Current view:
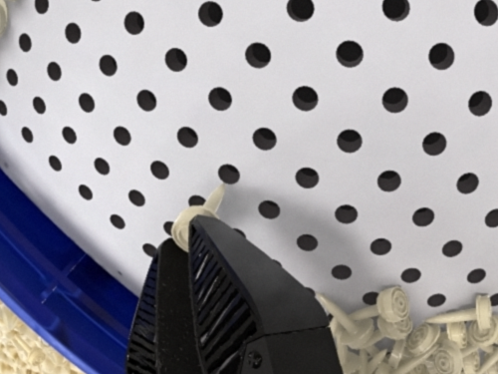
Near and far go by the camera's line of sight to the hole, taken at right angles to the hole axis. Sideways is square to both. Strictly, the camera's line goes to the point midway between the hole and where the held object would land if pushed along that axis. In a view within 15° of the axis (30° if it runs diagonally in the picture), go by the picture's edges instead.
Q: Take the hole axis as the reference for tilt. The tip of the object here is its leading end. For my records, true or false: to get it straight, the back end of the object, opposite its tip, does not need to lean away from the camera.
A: True
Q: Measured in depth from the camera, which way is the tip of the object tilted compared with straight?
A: Toward the camera
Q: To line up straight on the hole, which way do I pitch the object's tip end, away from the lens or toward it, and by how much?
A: Away from the lens, 3.1°
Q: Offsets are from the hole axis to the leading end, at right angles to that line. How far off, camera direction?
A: 3 mm too far from the camera.
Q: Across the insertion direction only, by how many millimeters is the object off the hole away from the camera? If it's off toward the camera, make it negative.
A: +3 mm
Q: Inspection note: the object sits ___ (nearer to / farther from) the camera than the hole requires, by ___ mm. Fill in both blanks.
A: Farther from, 3 mm
